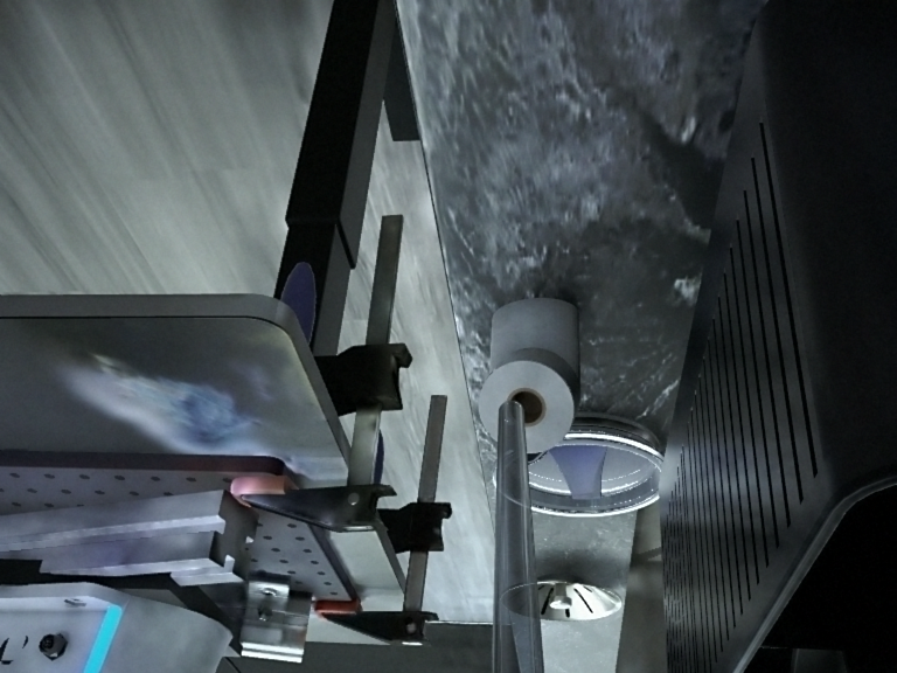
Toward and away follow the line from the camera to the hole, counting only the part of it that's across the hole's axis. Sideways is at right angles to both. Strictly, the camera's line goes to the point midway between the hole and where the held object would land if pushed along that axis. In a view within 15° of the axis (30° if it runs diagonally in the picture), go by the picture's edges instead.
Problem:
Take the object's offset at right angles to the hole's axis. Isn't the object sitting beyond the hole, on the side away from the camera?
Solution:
Yes
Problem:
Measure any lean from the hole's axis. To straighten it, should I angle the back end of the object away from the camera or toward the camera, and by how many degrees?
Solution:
Away from the camera, 8 degrees
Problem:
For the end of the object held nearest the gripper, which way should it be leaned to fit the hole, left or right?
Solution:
left
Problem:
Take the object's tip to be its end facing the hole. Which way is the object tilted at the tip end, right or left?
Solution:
Left
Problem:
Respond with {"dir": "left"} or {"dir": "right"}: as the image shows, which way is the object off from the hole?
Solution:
{"dir": "left"}
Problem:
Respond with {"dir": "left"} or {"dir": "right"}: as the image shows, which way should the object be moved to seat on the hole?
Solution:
{"dir": "right"}
